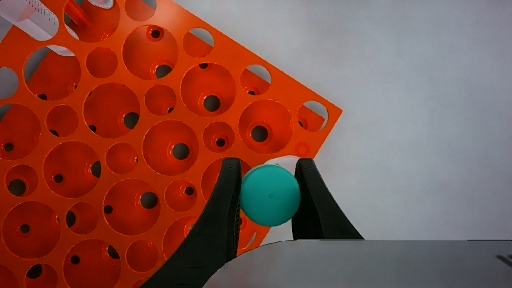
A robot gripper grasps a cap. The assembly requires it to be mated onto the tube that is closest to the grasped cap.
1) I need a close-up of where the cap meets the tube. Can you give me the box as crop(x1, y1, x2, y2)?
crop(190, 120, 340, 270)
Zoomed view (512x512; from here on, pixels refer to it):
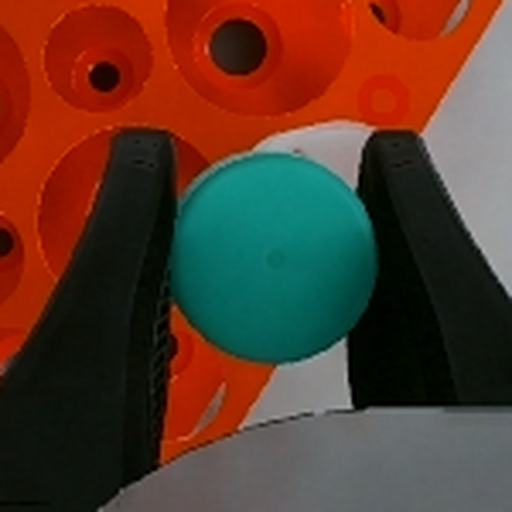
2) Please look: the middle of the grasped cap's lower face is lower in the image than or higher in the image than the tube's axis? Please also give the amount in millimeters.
5.7 mm lower
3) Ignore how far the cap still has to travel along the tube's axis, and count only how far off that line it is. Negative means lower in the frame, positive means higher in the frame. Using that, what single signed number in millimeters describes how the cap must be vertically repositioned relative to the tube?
+5.7 mm
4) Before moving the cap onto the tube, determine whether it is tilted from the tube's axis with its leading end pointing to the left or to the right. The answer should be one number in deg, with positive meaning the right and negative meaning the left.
+1
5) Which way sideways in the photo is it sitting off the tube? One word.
left
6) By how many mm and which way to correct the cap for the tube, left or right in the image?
10.3 mm right
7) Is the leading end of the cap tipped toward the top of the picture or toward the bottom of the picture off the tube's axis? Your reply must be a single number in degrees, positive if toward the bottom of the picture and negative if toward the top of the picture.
0
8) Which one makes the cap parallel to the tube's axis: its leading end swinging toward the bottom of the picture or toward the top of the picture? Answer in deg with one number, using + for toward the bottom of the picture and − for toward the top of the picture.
0
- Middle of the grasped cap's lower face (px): [266, 253]
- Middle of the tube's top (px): [343, 194]
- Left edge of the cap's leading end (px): [162, 253]
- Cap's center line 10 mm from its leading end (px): [273, 258]
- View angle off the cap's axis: 5 degrees
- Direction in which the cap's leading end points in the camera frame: [-0.04, 0.06, 1.00]
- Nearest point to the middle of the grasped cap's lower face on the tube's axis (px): [366, 197]
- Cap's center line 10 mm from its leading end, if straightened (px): [275, 259]
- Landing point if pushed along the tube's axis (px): [253, 244]
